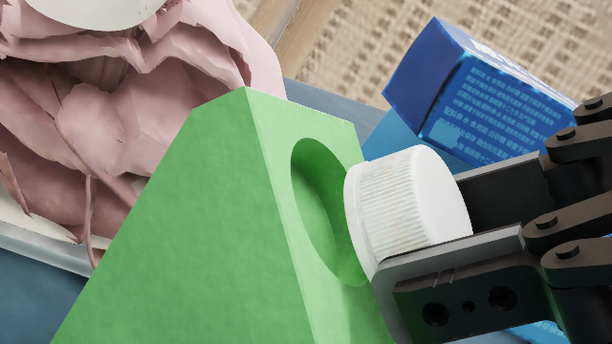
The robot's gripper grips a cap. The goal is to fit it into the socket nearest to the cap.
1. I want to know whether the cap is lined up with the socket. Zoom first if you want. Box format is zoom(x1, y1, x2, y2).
zoom(150, 14, 480, 344)
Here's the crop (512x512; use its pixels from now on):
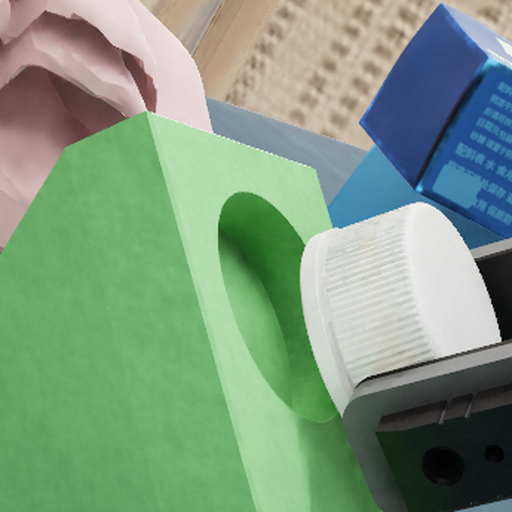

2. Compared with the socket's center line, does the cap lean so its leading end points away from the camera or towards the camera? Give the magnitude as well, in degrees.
towards, 0.5°

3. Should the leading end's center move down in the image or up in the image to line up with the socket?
up

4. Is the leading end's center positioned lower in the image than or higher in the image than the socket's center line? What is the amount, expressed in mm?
lower, 9.9 mm

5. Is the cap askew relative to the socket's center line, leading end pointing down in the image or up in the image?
up

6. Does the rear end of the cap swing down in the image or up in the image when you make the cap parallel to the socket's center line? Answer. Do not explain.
up

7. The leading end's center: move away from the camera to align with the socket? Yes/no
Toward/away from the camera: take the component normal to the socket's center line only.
no

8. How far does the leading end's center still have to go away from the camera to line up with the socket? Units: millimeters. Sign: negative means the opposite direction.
-8.7
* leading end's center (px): (356, 344)
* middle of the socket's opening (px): (284, 305)
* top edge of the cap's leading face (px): (317, 233)
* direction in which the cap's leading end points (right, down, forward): [-0.86, 0.32, 0.39]
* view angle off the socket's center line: 66.9°
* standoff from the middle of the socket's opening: 5.6 mm
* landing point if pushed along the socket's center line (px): (326, 355)
